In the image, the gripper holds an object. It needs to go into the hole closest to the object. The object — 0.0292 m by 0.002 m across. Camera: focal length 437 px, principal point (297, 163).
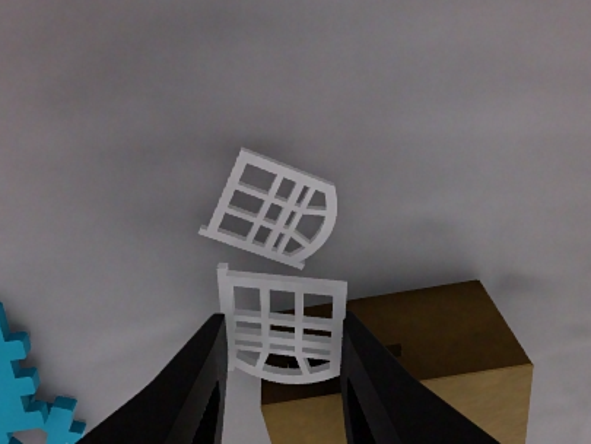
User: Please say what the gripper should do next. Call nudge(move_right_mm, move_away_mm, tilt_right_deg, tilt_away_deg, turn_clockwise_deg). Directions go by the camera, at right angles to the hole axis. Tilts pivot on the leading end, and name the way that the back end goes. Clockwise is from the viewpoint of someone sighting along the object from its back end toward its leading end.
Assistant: nudge(16.9, 4.4, -10, 0, -11)

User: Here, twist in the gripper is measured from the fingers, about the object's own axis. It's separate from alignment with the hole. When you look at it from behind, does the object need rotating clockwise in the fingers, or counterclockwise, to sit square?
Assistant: counterclockwise

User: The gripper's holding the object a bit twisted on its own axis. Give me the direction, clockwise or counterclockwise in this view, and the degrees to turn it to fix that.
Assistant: Counterclockwise, 10°
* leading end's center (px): (283, 379)
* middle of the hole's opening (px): (344, 358)
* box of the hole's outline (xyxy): [287, 343, 404, 373]
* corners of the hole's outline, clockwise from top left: (287, 361), (400, 343), (404, 355), (287, 373)
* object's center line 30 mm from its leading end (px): (281, 287)
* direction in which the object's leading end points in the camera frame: [0.00, 0.91, 0.42]
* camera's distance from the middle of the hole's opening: 13.0 cm
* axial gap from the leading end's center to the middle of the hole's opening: 2.9 mm
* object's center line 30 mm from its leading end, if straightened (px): (259, 290)
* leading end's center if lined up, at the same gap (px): (343, 350)
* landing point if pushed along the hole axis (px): (285, 387)
